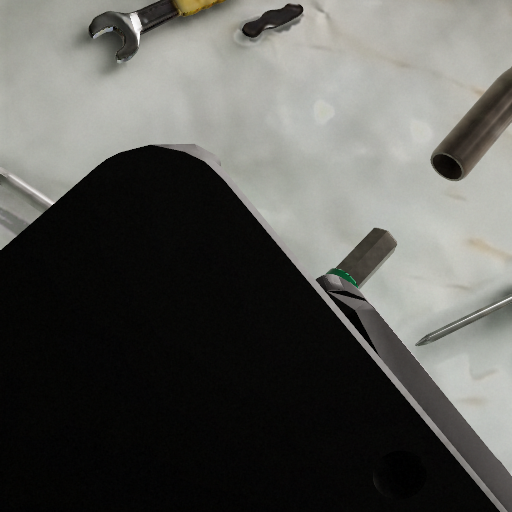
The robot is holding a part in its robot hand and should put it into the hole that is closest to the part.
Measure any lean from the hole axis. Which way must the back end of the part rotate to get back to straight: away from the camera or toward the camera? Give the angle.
Away from the camera, 5.0°
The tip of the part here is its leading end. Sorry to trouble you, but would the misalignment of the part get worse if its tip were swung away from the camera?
Yes
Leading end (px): [385, 238]
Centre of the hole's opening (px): [447, 166]
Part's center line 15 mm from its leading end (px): [353, 272]
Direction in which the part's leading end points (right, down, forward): [0.67, -0.64, 0.36]
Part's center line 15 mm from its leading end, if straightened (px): [353, 275]
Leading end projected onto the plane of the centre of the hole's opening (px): [447, 166]
